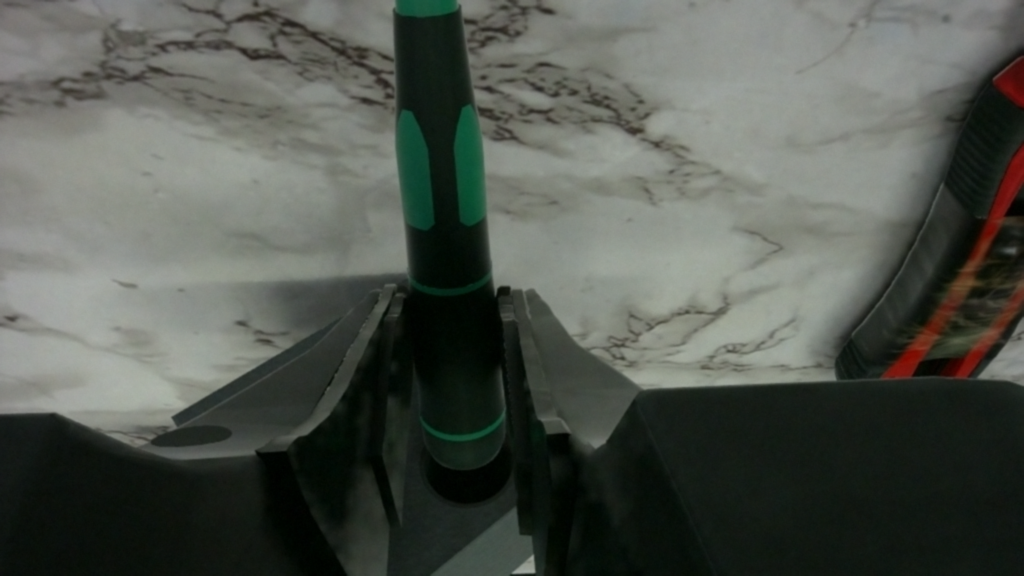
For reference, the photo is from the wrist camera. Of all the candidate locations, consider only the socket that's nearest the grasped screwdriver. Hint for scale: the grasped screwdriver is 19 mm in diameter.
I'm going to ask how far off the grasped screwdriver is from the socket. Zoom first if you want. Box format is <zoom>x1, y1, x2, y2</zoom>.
<zoom>240, 166, 650, 576</zoom>
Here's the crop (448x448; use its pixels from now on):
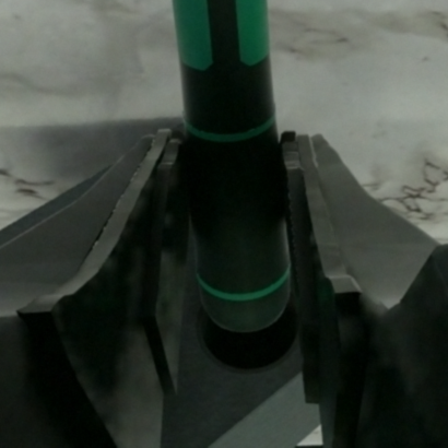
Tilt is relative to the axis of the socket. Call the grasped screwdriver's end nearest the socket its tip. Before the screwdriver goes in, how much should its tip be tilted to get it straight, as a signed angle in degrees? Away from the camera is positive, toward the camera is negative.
+14°
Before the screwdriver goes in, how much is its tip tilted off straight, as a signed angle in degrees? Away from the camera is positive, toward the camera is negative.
-14°
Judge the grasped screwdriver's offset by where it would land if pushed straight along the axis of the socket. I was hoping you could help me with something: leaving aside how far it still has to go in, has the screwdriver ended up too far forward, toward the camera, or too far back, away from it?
back
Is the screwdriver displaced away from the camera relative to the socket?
Yes
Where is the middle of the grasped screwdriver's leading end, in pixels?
(246,304)
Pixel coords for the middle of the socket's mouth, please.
(249,323)
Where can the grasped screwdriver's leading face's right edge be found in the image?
(286,300)
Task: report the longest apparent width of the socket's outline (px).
97 px
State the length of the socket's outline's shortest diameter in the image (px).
88 px
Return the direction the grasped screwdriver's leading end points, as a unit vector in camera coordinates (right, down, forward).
[0.03, 0.82, 0.57]
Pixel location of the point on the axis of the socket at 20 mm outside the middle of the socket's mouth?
(245,273)
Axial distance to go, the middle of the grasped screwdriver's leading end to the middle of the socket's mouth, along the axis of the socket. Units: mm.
2.2 mm
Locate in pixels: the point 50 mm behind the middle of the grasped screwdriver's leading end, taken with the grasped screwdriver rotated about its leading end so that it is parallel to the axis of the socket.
(233,154)
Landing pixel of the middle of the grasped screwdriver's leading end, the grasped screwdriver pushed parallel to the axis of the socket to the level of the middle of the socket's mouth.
(247,309)
